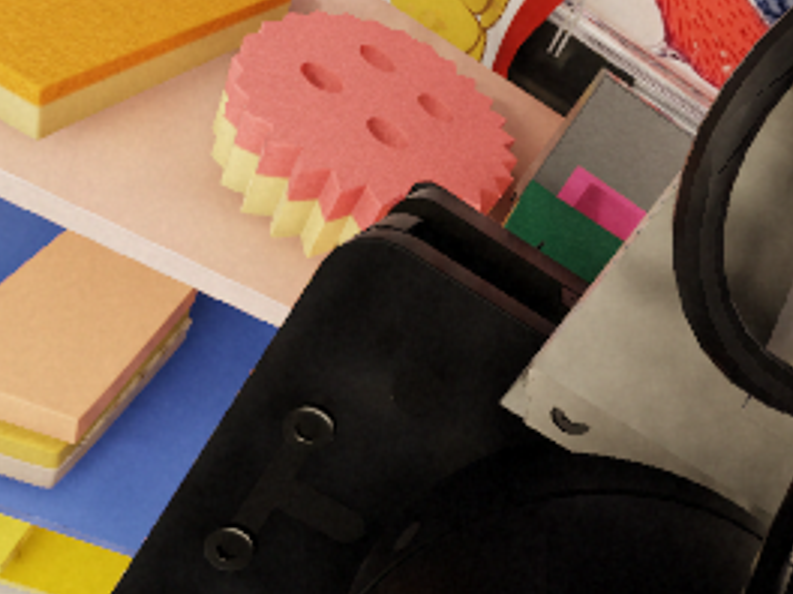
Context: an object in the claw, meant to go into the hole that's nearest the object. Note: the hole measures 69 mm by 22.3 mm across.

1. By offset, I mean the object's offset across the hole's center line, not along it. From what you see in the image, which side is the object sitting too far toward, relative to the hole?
The left
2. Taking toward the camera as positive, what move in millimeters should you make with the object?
-6.0 mm
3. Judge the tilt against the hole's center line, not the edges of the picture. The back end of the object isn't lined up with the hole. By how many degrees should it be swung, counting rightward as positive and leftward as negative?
+3°
